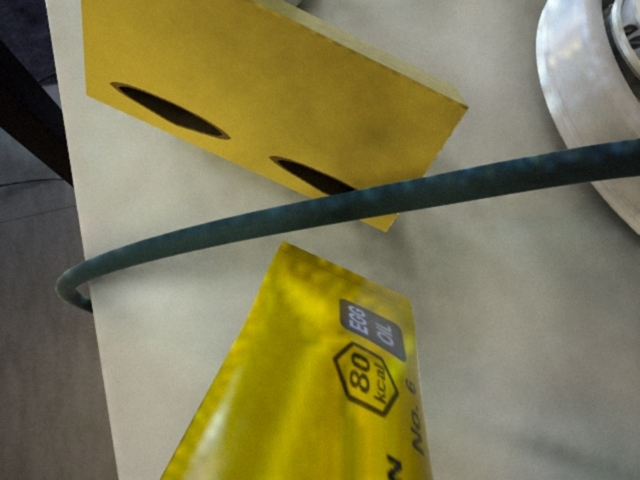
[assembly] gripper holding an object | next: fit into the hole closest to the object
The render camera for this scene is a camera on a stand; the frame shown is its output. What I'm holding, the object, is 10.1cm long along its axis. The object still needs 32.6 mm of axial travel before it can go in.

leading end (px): x=347, y=270
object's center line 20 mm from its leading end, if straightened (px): x=331, y=351
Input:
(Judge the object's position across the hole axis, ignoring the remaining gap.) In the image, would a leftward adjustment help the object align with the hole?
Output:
Yes
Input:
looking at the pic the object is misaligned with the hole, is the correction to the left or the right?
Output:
to the left
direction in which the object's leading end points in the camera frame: [0.15, -0.42, 0.89]
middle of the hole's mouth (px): x=325, y=184
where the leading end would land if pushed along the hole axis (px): x=361, y=197
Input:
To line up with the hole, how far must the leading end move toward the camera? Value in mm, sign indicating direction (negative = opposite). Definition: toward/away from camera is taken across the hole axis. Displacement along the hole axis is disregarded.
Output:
+1.0
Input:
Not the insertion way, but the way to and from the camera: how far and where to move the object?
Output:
1.0 mm closer to the camera
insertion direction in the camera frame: [0.19, -0.57, 0.80]
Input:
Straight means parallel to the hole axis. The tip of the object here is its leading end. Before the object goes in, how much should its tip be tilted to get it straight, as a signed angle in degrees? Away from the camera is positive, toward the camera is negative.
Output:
-10°
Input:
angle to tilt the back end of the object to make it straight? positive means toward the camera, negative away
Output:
-10°
